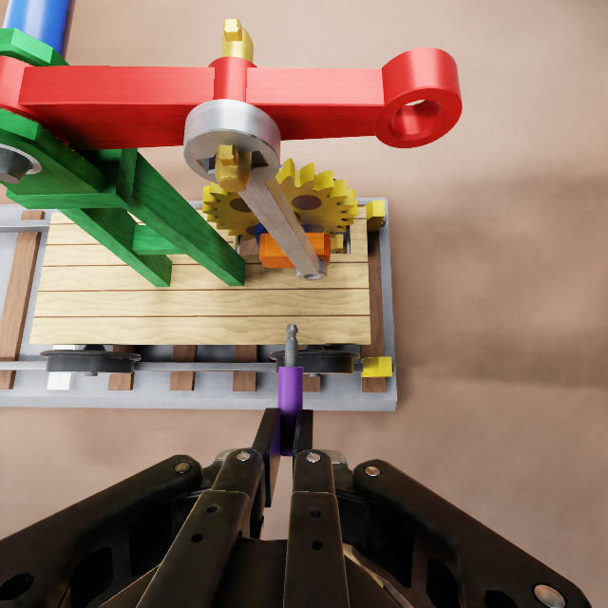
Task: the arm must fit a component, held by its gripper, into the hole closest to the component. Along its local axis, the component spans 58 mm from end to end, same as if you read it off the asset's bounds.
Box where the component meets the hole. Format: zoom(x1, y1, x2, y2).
zoom(210, 260, 360, 410)
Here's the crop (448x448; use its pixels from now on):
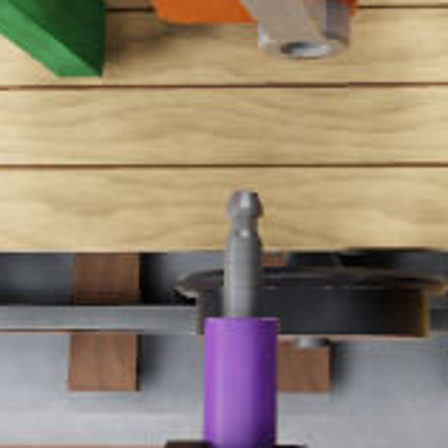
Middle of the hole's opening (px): (304, 48)
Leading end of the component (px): (244, 192)
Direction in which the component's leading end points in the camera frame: [0.01, -0.98, 0.19]
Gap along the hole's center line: 23 mm
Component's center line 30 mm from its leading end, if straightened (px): (242, 386)
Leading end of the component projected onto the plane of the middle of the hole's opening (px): (246, 51)
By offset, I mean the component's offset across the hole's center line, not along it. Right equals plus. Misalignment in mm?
-9 mm
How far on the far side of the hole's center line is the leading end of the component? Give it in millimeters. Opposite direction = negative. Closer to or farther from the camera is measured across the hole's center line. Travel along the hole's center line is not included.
+2
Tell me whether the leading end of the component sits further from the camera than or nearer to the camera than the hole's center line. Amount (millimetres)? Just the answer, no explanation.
Further, 2 mm
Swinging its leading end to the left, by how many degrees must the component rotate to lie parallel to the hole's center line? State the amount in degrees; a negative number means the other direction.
+1
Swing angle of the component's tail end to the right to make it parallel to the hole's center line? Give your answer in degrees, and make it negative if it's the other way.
+1
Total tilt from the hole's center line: 1 degree
